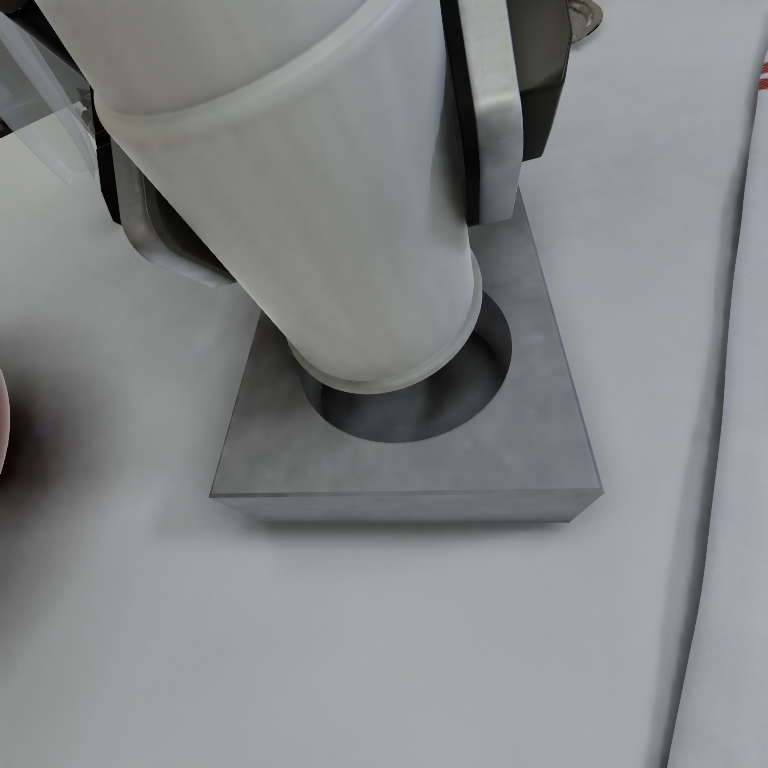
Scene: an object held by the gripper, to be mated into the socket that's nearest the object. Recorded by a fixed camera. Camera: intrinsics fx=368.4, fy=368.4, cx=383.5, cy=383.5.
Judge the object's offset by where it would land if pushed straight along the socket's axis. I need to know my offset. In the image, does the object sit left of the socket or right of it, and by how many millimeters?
Left of it, 2 mm
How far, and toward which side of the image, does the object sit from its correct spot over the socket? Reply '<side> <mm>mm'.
left 2mm
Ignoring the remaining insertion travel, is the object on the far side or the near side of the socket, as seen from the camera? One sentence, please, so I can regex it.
It is on the far side.
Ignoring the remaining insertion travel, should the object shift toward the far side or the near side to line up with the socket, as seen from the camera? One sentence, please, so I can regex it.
It should shift toward the near side.
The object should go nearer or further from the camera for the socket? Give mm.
Nearer, 9 mm.
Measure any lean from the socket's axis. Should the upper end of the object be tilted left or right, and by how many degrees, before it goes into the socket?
Right, 7.1 degrees
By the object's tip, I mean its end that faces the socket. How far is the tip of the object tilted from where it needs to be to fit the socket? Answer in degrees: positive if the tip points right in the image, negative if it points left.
+7.1°
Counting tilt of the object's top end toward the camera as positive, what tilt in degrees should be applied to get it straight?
-7.5°
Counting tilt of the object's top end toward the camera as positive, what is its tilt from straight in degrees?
7.5°
